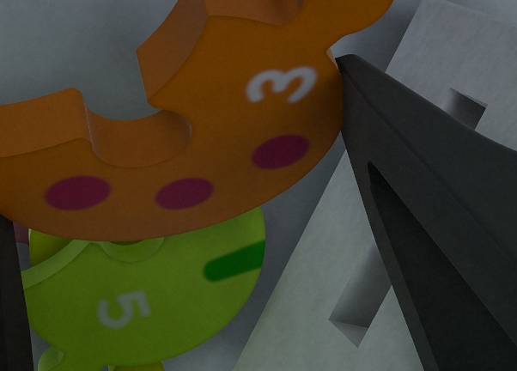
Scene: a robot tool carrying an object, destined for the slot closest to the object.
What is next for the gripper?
Tilt the object's tail end 11.0 deg away from the camera, pivoting on its leading end. Roll it 32.4 deg counterclockwise, as seen from its tail end. Then slide it straight in.
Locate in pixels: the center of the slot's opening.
[404, 217]
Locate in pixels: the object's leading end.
[278, 170]
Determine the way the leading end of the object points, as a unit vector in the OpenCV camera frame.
[0.57, 0.24, 0.79]
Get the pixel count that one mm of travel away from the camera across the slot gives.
3.9
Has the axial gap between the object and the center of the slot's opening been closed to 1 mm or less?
no
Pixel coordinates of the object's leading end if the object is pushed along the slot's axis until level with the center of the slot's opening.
[404, 217]
